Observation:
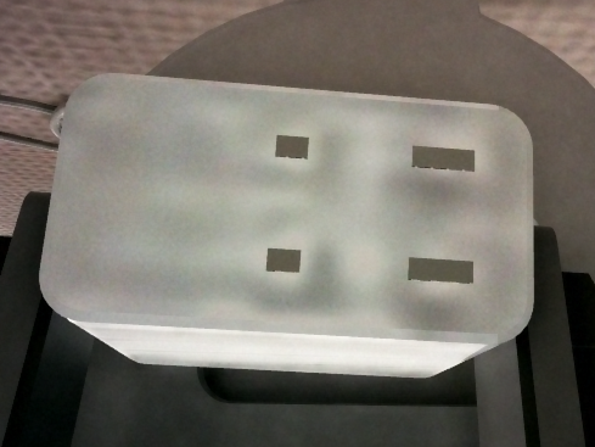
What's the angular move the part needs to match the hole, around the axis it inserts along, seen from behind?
2 degrees counterclockwise
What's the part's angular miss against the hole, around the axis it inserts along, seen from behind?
2 degrees clockwise
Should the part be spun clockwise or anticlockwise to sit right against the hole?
anticlockwise
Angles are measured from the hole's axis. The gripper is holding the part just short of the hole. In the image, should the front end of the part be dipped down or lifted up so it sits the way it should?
up
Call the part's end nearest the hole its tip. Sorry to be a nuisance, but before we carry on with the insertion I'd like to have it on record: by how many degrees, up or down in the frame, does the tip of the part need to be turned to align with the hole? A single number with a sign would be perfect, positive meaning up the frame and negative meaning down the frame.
+5°
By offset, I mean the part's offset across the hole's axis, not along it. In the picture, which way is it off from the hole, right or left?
left
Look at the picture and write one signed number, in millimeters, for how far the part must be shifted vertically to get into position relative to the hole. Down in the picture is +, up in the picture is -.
+2 mm
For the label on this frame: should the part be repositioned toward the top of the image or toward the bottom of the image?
Bottom
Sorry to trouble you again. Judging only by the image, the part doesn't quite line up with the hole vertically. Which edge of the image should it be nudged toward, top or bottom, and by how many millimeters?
Bottom, 2 mm
